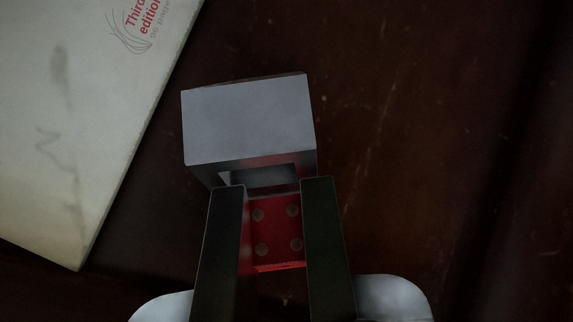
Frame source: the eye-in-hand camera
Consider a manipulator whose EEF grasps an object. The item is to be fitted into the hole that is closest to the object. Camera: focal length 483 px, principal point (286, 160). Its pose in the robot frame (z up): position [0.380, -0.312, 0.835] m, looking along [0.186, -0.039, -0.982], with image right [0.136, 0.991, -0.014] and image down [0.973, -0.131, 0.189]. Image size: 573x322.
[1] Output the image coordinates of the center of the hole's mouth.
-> (260, 177)
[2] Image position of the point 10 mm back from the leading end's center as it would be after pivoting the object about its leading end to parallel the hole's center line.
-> (281, 245)
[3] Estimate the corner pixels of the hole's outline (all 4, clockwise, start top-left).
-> (217, 172), (294, 162), (298, 182), (231, 190)
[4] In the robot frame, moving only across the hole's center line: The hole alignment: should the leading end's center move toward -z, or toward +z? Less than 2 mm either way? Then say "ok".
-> +z
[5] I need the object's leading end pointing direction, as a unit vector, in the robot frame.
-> [-0.88, -0.01, -0.47]
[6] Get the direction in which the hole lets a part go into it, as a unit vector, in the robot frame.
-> [-0.88, 0.00, -0.47]
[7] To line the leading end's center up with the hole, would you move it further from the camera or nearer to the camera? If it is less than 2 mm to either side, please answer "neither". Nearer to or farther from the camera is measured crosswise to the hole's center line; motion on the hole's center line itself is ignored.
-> Nearer
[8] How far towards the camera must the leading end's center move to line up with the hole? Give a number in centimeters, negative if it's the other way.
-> 0.92
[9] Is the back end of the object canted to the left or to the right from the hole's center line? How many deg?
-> 0 degrees
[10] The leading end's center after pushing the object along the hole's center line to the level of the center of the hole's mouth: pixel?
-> (274, 186)
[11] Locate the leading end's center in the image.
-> (276, 203)
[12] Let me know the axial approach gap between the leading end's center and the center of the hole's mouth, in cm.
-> 0.39 cm
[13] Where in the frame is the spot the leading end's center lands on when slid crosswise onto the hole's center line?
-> (262, 195)
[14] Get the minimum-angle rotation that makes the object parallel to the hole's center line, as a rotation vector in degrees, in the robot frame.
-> [0, 0, 0]
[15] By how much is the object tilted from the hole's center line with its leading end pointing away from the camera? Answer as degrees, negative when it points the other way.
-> 0
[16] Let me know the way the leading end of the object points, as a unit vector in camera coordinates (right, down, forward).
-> [-0.12, -0.95, 0.30]
